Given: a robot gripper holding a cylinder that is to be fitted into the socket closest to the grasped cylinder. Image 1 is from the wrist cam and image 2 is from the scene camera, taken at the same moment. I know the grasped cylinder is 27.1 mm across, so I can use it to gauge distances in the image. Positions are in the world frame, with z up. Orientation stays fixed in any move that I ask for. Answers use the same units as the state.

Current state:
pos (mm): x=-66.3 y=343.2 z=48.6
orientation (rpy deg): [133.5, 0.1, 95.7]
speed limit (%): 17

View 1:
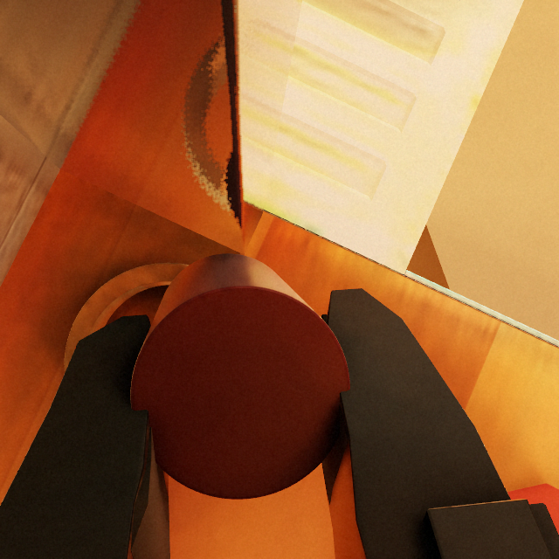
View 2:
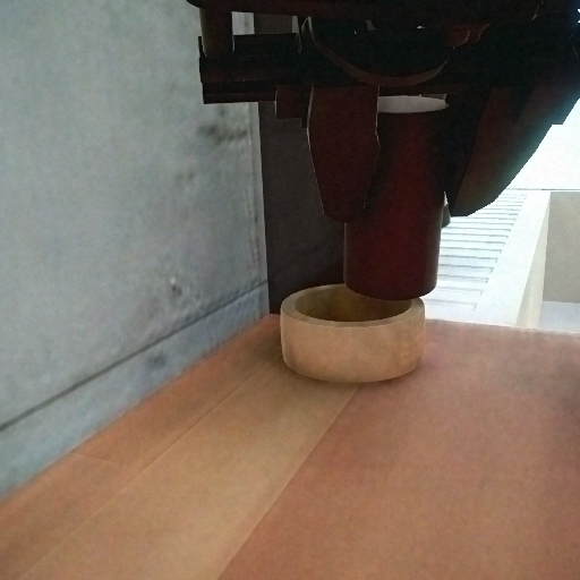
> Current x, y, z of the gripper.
x=-66.3 y=343.2 z=48.6

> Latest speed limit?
17%

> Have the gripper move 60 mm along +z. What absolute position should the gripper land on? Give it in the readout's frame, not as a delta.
x=-66.3 y=343.2 z=108.6
